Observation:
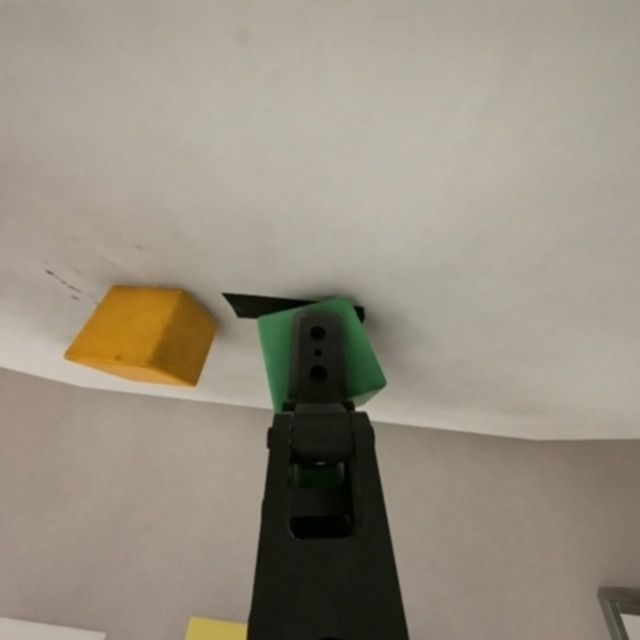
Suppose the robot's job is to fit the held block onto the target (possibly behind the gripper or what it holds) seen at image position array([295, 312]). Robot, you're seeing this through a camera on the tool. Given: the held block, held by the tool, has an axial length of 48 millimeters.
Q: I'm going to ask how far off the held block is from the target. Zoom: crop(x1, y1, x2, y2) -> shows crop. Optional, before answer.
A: crop(180, 170, 490, 480)
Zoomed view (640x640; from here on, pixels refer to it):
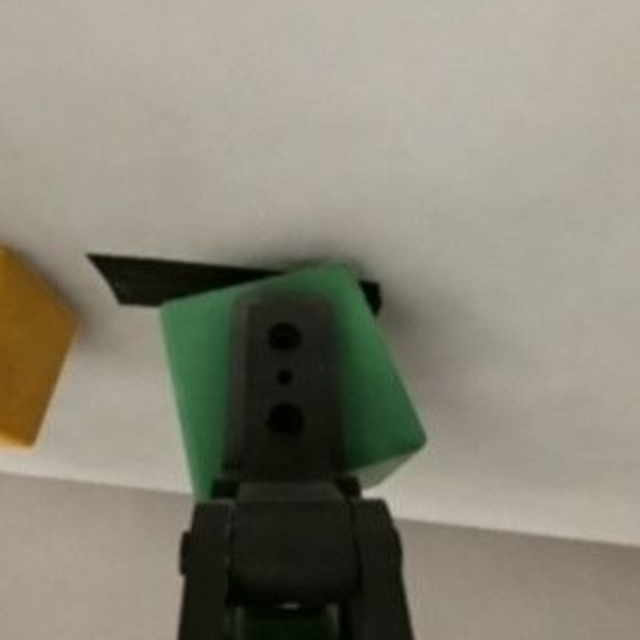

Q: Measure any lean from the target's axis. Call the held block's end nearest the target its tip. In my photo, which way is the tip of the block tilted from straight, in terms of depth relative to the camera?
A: Away from the camera

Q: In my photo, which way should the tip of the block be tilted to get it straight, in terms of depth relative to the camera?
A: Toward the camera

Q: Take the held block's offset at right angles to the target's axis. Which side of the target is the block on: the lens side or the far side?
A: the lens side

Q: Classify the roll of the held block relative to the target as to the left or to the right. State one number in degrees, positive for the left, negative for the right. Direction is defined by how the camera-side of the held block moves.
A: -1

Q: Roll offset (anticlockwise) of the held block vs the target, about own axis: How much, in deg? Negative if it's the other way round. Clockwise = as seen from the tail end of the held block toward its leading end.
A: -1

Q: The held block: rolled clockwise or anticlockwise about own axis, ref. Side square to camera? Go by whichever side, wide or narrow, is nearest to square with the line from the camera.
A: clockwise

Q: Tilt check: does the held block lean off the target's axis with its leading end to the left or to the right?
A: left

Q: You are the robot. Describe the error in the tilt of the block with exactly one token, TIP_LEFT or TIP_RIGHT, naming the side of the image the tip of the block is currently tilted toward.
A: TIP_LEFT
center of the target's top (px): (239, 294)
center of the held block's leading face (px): (257, 324)
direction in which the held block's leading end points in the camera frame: [-0.29, -0.83, 0.47]
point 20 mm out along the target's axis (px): (228, 354)
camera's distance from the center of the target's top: 14.2 cm
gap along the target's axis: 0.0126 m
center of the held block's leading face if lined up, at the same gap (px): (232, 331)
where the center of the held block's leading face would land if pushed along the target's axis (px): (263, 286)
